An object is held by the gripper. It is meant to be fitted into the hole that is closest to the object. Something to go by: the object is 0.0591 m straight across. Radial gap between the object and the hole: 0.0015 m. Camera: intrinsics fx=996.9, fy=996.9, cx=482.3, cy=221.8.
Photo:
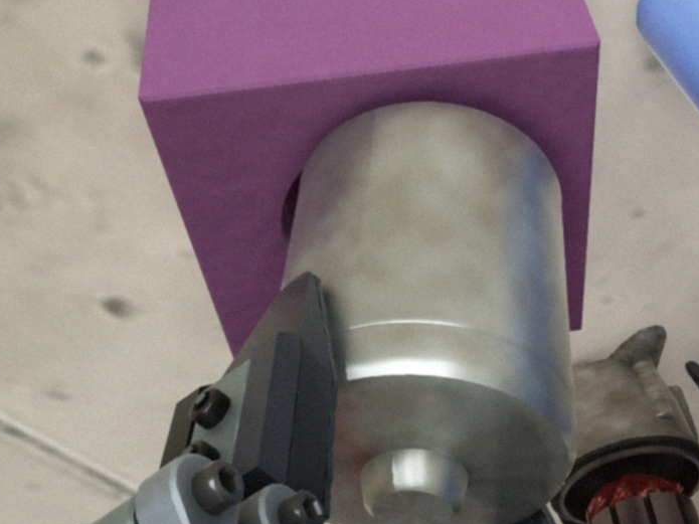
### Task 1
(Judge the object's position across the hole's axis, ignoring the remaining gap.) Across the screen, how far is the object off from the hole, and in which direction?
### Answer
4.3 mm to the right
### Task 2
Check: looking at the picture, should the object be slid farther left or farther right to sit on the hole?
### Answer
Farther left
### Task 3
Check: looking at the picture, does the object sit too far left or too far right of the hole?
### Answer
Too far right
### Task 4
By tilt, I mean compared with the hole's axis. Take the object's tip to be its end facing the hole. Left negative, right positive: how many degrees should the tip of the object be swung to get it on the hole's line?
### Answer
-9°
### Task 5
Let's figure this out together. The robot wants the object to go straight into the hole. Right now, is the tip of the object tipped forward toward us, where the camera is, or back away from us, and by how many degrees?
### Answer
Back away from us, 2 degrees.
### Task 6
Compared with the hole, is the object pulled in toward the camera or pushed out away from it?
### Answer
Pulled in
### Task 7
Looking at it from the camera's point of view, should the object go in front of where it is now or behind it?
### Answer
behind
